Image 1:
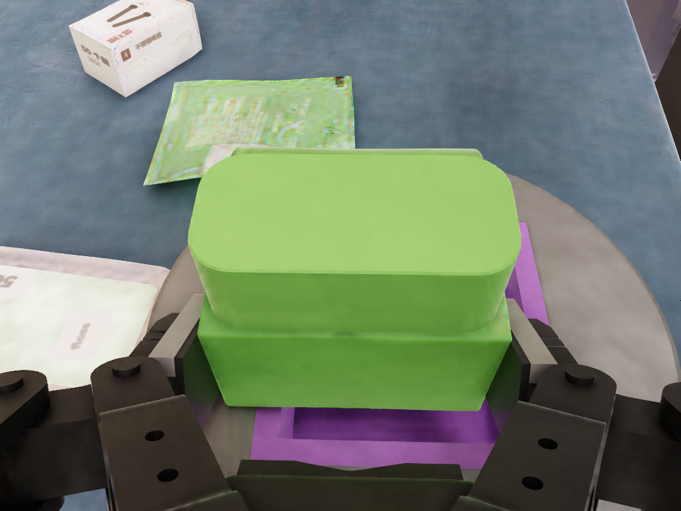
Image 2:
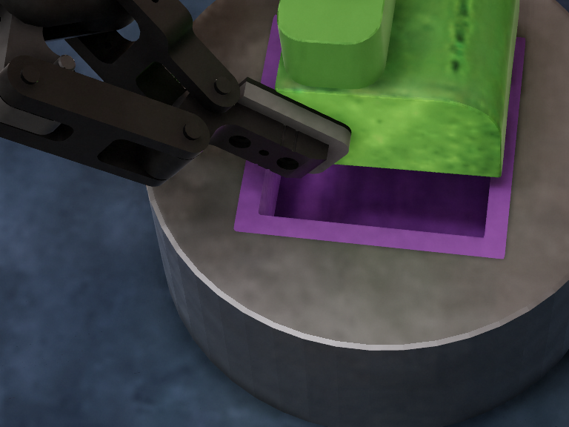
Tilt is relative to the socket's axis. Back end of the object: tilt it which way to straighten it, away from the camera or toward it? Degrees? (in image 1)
Away from the camera, 3.1°

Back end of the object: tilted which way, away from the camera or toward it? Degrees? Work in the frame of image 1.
Toward the camera, 3.1°

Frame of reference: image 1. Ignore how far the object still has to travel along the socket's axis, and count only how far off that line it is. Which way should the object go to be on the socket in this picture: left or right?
right

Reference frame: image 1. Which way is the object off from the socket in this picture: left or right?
left

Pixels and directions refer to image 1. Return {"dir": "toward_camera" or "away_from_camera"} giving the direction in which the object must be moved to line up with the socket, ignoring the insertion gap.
{"dir": "toward_camera"}

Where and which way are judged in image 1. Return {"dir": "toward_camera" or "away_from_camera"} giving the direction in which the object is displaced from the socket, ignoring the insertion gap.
{"dir": "away_from_camera"}
